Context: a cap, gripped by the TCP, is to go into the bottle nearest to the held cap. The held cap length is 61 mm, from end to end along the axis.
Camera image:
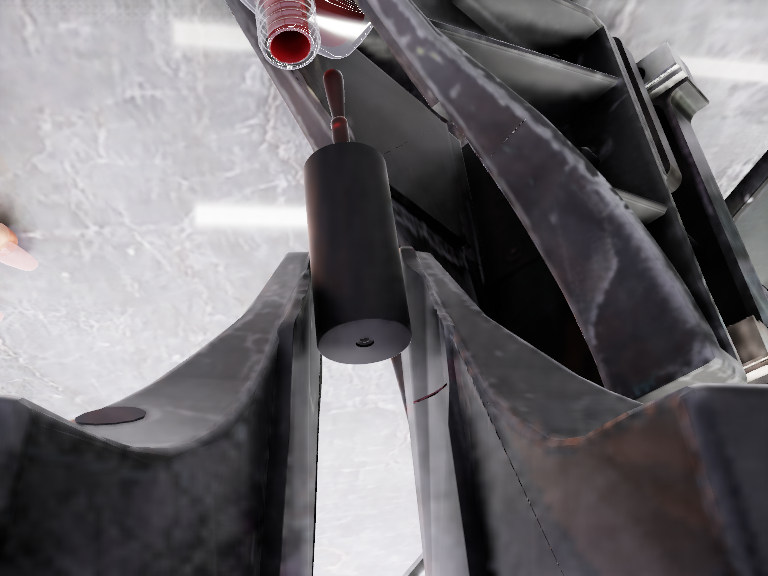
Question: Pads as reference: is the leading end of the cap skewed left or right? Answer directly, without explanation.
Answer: Left
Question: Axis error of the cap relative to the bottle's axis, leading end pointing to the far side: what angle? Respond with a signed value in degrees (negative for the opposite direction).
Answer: -1.2
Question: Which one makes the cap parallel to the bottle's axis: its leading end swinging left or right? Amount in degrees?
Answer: 0.8 degrees left
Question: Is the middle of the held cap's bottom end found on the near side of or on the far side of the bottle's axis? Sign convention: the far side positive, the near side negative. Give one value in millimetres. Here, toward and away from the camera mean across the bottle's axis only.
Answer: 7
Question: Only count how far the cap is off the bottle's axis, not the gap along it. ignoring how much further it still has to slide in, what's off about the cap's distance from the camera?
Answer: it's too far
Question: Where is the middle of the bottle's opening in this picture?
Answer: [290, 47]
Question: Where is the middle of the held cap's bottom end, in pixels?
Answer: [332, 74]
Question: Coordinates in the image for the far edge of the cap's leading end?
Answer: [333, 81]
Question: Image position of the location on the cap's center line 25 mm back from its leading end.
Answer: [343, 170]
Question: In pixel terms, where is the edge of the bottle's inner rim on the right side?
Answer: [309, 45]
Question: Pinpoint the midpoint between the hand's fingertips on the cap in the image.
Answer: [357, 244]
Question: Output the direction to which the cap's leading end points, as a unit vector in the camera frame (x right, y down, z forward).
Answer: [-0.11, -0.84, 0.54]
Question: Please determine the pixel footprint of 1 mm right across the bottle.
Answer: 5.3
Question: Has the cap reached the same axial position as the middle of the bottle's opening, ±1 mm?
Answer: Yes
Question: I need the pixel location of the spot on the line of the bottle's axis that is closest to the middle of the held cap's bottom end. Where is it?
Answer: [290, 48]
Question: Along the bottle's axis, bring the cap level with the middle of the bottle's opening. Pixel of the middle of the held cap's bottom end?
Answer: [332, 73]
